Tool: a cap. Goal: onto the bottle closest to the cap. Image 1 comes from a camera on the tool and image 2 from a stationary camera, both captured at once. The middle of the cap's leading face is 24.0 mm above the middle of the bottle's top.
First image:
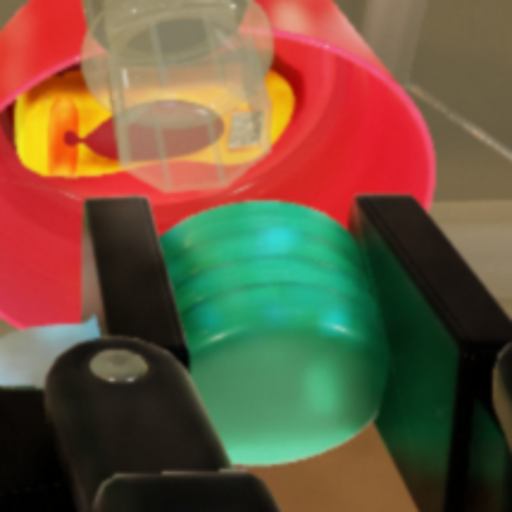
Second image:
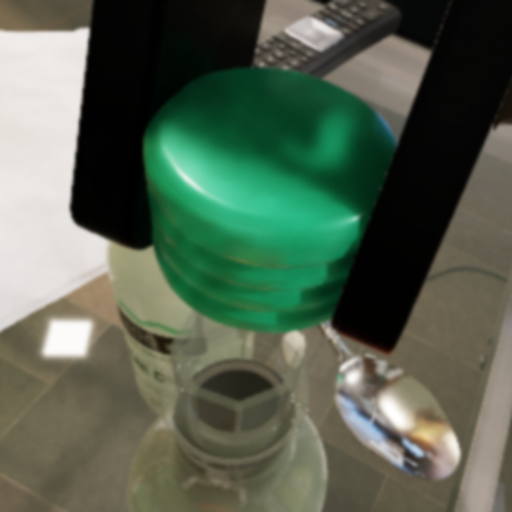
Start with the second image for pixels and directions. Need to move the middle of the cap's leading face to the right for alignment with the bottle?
No
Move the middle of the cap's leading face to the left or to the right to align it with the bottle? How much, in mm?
Left, 2 mm
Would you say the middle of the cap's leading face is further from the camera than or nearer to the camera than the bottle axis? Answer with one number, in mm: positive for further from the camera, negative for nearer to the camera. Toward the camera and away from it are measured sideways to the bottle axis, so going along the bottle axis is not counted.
1
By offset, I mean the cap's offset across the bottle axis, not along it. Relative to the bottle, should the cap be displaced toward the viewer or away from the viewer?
Toward the viewer
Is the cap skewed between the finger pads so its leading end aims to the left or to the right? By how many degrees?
Left, 2°
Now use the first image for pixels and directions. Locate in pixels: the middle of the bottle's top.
(194, 138)
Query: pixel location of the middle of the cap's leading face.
(245, 275)
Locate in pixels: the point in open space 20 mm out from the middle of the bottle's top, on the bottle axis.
(221, 261)
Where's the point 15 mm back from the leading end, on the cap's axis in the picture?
(270, 385)
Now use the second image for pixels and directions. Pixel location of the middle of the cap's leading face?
(268, 245)
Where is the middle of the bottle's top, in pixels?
(240, 346)
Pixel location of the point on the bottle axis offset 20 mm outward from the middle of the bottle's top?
(245, 270)
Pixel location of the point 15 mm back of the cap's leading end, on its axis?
(280, 149)
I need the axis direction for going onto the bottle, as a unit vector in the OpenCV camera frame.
[-0.21, 0.60, 0.77]
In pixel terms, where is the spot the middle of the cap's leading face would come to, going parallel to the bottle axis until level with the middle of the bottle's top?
(257, 341)
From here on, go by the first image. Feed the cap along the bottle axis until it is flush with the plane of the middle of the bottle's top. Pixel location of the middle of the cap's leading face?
(210, 126)
